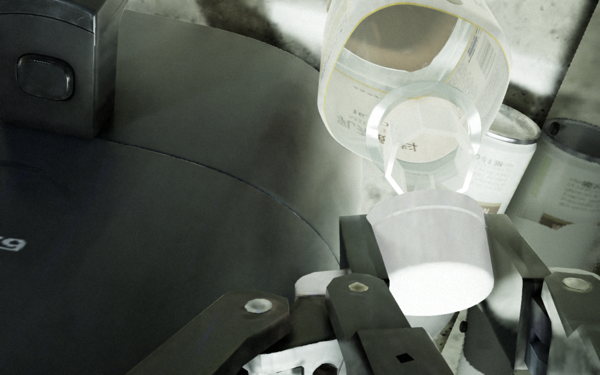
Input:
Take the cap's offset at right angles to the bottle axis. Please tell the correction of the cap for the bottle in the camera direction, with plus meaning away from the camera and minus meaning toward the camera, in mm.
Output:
-5.7 mm

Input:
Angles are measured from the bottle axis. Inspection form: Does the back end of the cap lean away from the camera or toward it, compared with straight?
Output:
The back end leans 28° away from the camera.

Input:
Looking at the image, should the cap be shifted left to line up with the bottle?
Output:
No

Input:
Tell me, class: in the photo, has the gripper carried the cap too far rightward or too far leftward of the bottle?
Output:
It has carried it too far leftward.
